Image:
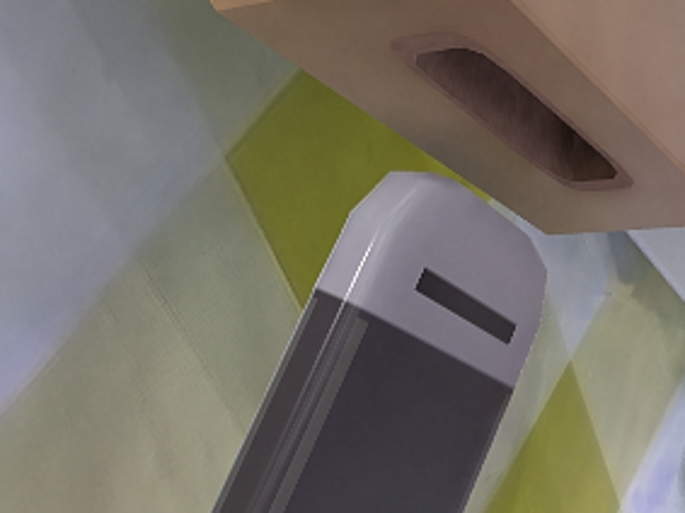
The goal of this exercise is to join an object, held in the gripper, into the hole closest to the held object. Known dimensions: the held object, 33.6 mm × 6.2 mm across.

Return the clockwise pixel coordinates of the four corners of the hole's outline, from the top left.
[400, 56], [477, 44], [628, 177], [563, 183]
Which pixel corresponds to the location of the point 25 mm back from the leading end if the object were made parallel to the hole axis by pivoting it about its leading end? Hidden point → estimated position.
[466, 476]
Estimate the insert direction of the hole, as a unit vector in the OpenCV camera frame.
[0.08, -0.91, 0.40]
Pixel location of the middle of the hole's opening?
[526, 123]
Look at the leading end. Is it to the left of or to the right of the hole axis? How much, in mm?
left, 3.6 mm
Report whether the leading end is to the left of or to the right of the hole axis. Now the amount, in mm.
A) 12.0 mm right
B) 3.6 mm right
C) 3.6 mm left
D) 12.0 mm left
C
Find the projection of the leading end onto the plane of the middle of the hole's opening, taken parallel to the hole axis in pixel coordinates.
[486, 155]
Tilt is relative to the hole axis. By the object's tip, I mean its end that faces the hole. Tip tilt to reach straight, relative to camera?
7° away from the camera.
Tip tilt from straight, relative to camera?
7° toward the camera.
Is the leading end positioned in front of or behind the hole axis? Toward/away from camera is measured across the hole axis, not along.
behind
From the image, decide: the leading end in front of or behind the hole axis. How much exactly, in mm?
behind, 9.8 mm
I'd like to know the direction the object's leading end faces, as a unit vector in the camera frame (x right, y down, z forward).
[0.41, -0.88, 0.24]
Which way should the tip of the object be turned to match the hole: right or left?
Left
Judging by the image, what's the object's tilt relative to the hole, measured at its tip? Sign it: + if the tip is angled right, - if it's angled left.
20°
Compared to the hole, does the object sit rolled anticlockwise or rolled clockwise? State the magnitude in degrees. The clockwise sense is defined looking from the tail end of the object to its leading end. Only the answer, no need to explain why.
anticlockwise, 1°
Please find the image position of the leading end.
[483, 207]
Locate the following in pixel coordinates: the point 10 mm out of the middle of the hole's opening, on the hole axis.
[520, 228]
